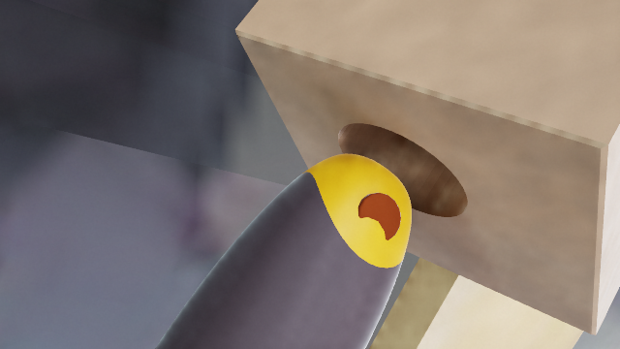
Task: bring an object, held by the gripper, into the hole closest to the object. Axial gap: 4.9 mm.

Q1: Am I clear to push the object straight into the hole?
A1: No. Move the object 3.5 mm right and 5.3 mm away from the camera. Then slide it straight in.
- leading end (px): (377, 172)
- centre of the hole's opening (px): (400, 172)
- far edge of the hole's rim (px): (385, 194)
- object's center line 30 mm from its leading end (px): (289, 307)
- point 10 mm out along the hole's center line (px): (374, 212)
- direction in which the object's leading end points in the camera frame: [0.54, -0.78, 0.32]
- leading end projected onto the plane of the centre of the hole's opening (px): (391, 152)
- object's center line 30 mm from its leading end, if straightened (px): (289, 307)
